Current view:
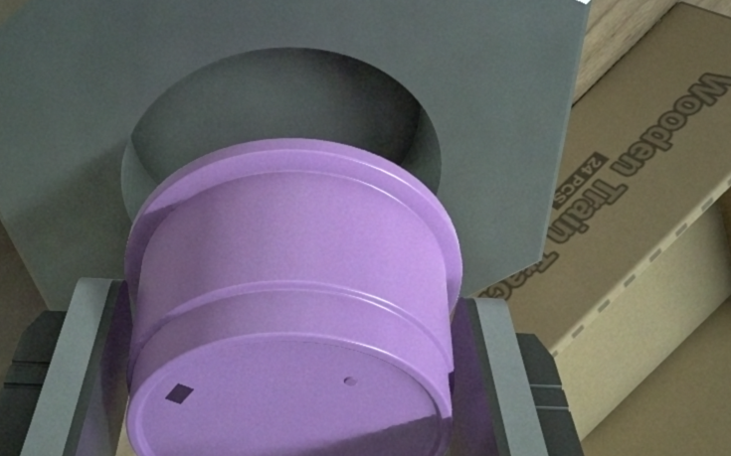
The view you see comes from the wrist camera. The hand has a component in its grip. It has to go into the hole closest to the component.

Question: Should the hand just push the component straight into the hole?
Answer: No. Tilt the component's rear end 6 degrees right and 3 degrees away from the camera, pivoting on its leading end. Move the component 3.4 mm toward the camera. Then push it straight in.
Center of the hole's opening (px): (284, 189)
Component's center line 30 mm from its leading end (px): (290, 415)
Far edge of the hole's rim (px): (296, 293)
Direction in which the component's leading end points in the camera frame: [0.00, -0.72, 0.70]
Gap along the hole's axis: 18.7 mm
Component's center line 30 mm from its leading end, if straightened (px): (311, 419)
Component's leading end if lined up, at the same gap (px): (292, 260)
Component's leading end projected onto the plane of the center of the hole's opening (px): (286, 202)
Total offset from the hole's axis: 3.4 mm
